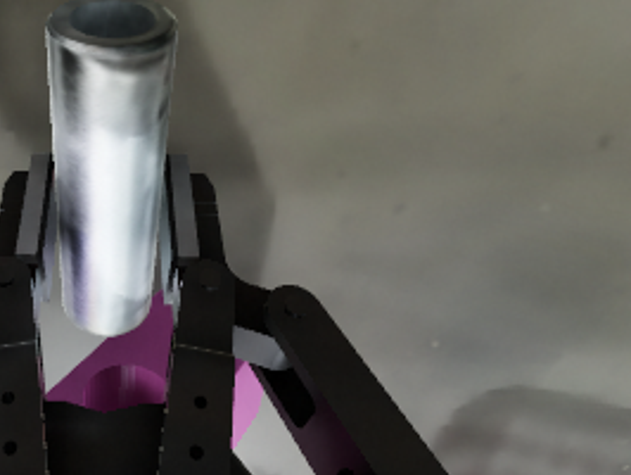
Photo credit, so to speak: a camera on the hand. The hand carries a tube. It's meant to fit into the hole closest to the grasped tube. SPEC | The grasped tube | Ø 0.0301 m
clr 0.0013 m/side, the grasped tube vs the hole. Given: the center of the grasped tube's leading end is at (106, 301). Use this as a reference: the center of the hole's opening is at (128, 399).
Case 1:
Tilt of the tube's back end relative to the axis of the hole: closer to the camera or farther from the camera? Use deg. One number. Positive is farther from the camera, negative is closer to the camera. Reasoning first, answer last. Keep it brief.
If it were straight, the tube would be seen about 50° from end-on
It's seen about 38° from end-on
Its back end leans 50 - 38 = 12° closer to the camera, so its leading end points farther from the camera
Answer: -12
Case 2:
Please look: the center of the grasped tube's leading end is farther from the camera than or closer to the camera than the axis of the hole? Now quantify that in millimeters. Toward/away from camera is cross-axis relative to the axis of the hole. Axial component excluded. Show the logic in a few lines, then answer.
Leading end at (106, 301), hole at (128, 399)
Gap along the axis ≈ 34.3 mm
Pushed straight in, it lands at (104, 373)
Its miss has a component of 24.5 px farther from the camera
Scale that way ≈ 2.13 px/mm
Offset = 24.5 / 2.13 = 11.5 mm
Answer: 11.5 mm farther
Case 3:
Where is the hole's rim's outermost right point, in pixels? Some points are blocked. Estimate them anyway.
(174, 401)
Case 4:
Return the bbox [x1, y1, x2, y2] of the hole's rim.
[82, 364, 174, 438]
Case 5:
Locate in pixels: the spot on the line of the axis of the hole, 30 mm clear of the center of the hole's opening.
(131, 335)
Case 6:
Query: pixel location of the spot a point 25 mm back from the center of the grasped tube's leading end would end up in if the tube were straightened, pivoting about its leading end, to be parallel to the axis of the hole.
(108, 240)
